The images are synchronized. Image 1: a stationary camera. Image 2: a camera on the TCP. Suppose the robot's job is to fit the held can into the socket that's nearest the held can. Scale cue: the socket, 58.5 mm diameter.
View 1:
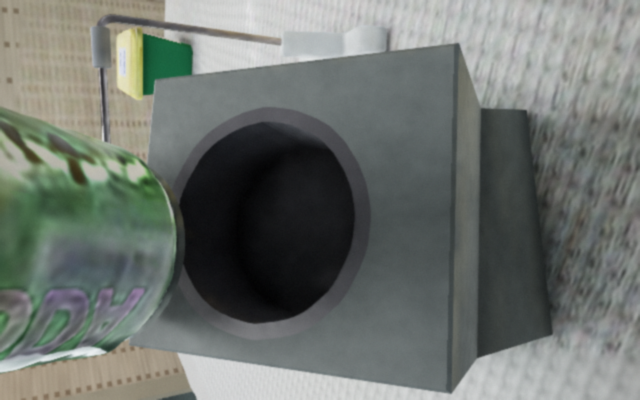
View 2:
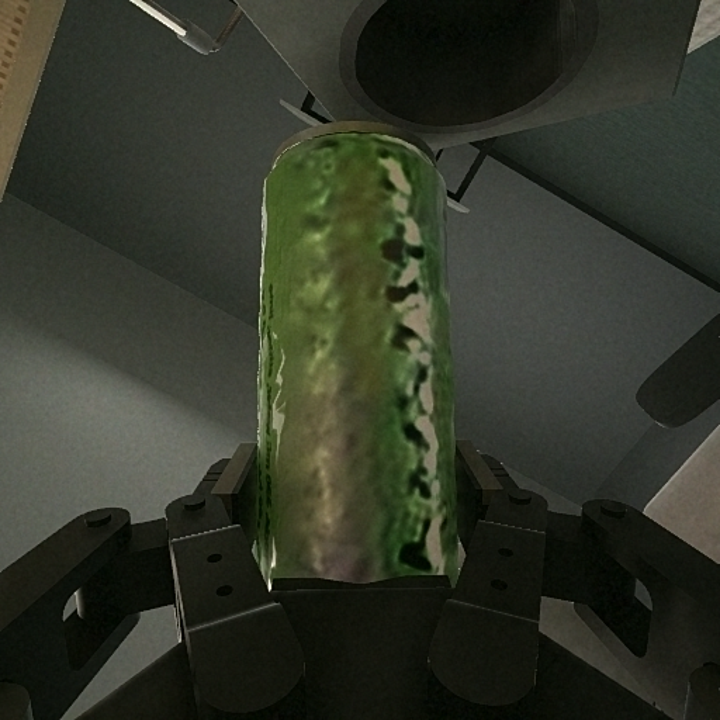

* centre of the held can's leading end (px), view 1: [109, 248]
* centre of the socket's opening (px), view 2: [461, 62]

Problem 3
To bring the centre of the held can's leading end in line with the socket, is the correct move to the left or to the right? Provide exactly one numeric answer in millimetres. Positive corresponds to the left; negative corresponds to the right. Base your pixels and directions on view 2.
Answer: -31.4

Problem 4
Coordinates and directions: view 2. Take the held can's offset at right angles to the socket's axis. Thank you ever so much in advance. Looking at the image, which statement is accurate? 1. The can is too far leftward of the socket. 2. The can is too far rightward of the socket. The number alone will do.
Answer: 1
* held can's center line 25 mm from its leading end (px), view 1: [29, 242]

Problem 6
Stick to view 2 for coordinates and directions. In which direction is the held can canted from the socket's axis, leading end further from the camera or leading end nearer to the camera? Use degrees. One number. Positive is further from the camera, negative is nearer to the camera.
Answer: 1

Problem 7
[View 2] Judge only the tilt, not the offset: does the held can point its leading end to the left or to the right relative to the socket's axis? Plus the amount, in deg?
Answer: left, 1°
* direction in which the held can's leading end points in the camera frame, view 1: [0.37, 0.15, 0.92]
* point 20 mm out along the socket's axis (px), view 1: [218, 212]
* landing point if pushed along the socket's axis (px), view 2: [354, 118]
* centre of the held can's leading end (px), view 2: [354, 171]

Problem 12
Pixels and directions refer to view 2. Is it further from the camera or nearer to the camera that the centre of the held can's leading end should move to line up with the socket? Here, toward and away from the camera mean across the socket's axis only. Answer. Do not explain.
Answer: nearer

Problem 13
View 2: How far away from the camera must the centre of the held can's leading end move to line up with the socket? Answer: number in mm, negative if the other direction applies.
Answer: -22.3
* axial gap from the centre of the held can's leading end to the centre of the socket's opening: 18.1 mm
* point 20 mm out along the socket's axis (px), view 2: [462, 131]
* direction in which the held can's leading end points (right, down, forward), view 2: [-0.01, -0.99, 0.14]
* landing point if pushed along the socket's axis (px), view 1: [154, 251]
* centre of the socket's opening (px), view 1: [258, 220]
